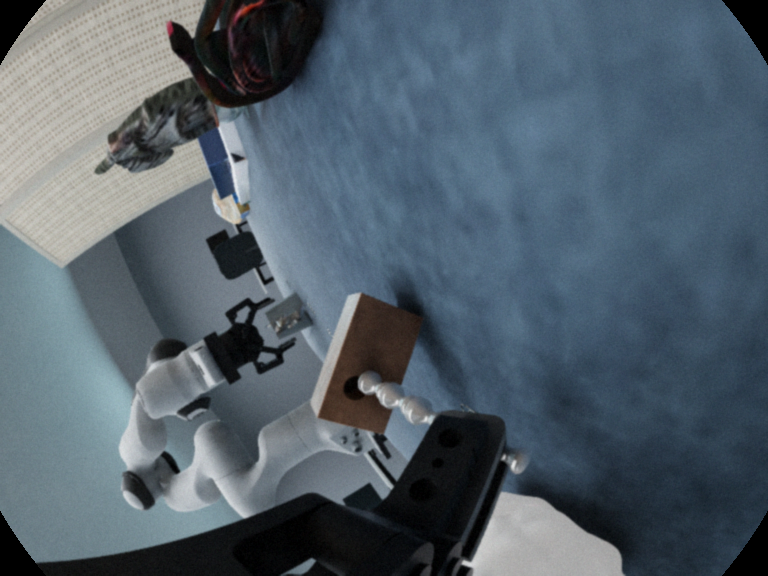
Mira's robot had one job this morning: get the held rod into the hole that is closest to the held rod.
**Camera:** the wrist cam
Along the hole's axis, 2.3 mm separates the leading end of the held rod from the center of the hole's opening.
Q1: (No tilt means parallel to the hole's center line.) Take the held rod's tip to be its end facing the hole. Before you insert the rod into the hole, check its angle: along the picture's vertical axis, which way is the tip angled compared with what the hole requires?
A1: Up
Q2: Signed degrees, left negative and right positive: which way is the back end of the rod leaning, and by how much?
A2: +17°
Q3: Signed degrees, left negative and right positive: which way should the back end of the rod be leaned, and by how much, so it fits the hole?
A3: -17°
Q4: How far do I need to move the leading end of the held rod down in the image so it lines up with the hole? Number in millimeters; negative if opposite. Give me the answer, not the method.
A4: 3.5
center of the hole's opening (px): (355, 388)
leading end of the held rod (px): (367, 381)
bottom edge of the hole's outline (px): (355, 400)
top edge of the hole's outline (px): (355, 375)
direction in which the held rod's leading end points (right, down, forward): [-0.60, -0.09, 0.79]
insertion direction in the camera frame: [-0.36, 0.08, 0.93]
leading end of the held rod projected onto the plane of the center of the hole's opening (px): (365, 380)
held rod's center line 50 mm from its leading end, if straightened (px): (417, 413)
